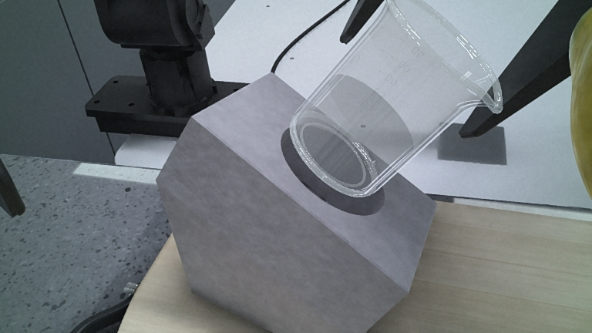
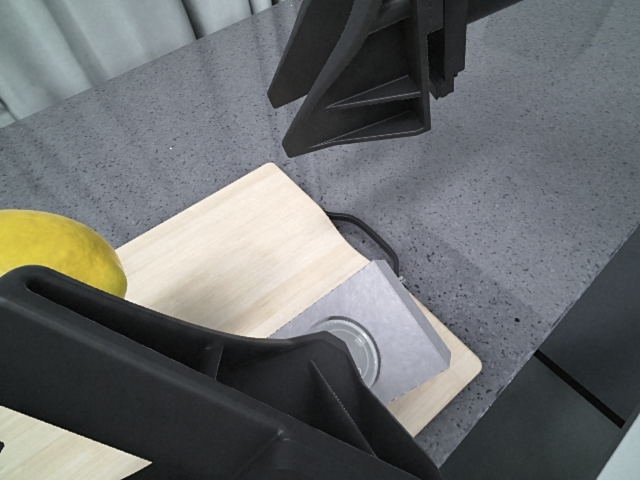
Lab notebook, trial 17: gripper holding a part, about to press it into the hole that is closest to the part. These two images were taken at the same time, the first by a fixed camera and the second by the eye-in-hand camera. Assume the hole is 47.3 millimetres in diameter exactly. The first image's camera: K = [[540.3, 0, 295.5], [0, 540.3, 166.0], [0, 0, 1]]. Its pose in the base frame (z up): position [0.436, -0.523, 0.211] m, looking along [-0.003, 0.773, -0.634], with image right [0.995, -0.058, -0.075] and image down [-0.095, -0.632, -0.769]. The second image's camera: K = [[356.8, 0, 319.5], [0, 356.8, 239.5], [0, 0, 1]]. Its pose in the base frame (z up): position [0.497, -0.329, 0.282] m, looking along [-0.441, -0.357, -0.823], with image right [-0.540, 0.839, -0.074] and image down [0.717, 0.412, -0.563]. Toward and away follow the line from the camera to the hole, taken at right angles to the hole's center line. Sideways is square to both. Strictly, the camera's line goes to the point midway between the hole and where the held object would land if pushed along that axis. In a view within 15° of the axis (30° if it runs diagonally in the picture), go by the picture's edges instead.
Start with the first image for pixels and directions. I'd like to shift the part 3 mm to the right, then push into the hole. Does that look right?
Not yet. Tilt the part's rear end 5.5° to the left, pivoting on its leading end. Then make that move, and push it straight in.
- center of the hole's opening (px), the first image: (334, 167)
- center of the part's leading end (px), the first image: (332, 155)
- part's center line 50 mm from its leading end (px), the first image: (425, 60)
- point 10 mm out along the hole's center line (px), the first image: (348, 149)
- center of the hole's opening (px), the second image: (339, 358)
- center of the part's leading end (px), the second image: (342, 356)
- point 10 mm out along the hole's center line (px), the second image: (333, 363)
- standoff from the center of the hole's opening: 3 mm
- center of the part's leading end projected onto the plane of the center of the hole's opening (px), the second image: (344, 355)
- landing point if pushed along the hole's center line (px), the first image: (327, 161)
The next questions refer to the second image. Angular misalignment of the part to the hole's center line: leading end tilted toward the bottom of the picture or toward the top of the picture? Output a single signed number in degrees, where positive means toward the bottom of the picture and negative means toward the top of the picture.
-3.4
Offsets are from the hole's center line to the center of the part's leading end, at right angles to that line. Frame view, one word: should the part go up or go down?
down
